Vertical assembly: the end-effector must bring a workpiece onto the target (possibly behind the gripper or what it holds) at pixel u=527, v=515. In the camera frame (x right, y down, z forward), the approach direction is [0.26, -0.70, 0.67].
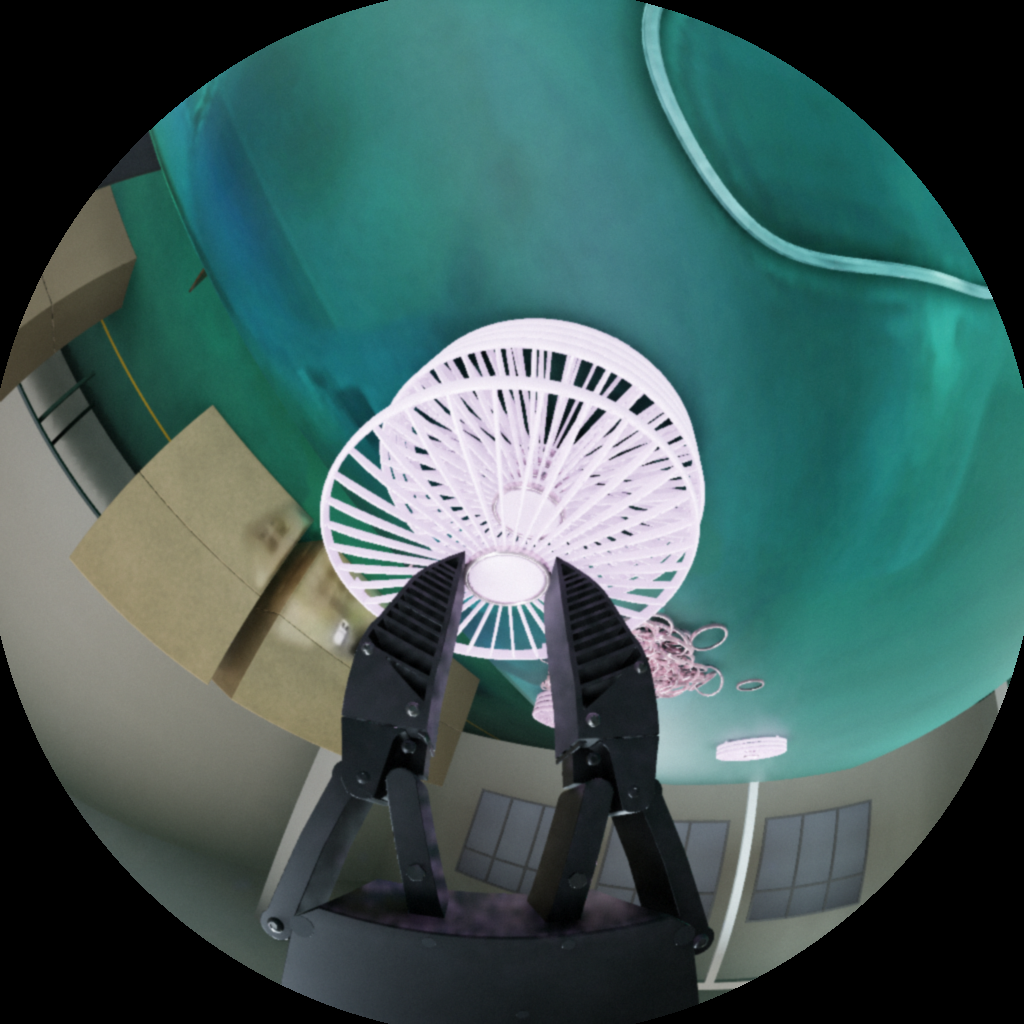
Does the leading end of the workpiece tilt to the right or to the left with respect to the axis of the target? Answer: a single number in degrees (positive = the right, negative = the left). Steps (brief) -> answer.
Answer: Leading end at (508, 556)
10 mm back along its center line: (507, 577)
If it were straight, that would be at (500, 578)
The difference has a component of 5.8 px to the right
At about 2.79 px/mm, that's 5.8 / 2.79 = 2.1 mm
Its tail end leans asin(2.1 / 10) = 12° that way, so its leading end points to the left
So: -12

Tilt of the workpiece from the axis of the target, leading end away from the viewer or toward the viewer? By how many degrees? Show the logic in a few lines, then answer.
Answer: Leading end at (508, 556)
10 mm back along its center line: (507, 577)
If it were straight, that would be at (500, 578)
The difference has a component of 2.1 px toward the viewer
At about 1.45 px/mm, that's 2.1 / 1.45 = 1.4 mm
Its tail end leans asin(1.4 / 10) = 8° that way, so its leading end points away from the viewer
So: away, 8°

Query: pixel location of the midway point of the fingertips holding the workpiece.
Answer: (507, 577)

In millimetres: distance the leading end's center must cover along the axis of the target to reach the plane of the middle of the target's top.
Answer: 20.8 mm

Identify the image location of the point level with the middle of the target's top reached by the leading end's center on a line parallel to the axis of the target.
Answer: (521, 517)
